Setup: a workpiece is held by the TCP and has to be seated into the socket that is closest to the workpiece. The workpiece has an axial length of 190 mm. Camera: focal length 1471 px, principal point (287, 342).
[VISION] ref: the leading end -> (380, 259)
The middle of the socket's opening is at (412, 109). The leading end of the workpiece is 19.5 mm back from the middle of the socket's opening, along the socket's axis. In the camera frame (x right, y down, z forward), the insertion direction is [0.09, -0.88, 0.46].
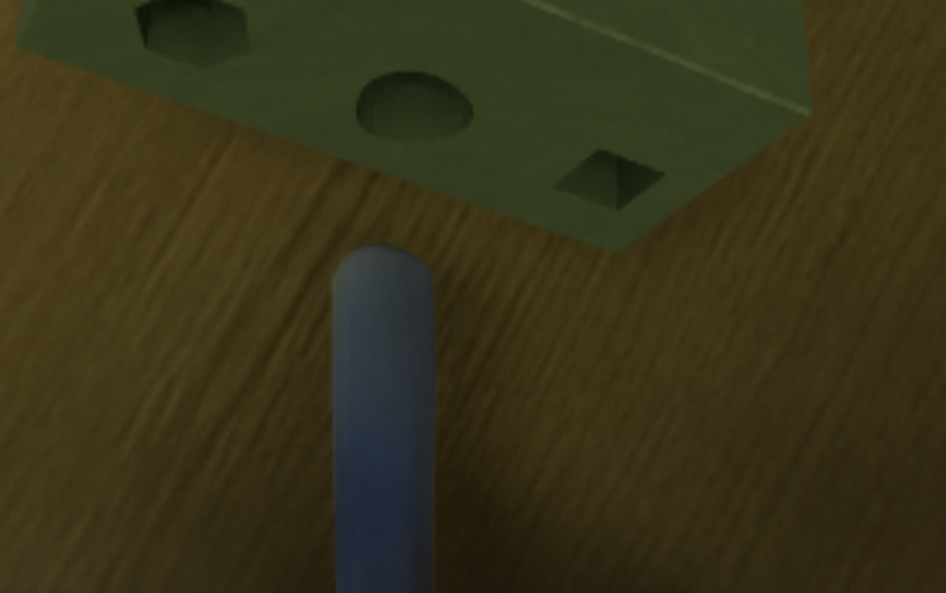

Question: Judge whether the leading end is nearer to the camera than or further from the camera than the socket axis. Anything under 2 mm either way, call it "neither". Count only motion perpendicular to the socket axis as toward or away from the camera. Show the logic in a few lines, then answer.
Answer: Leading end at (380, 259), socket at (412, 109)
Gap along the axis ≈ 19.5 mm
Pushed straight in, it lands at (388, 148)
Its miss has a component of 40.5 px further from the camera
Scale that way ≈ 4.0 px/mm
Offset = 40.5 / 4.0 = 10.1 mm
Answer: further
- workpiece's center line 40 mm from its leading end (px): (386, 521)
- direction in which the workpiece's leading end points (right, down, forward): [0.01, -0.89, 0.45]
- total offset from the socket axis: 10.6 mm
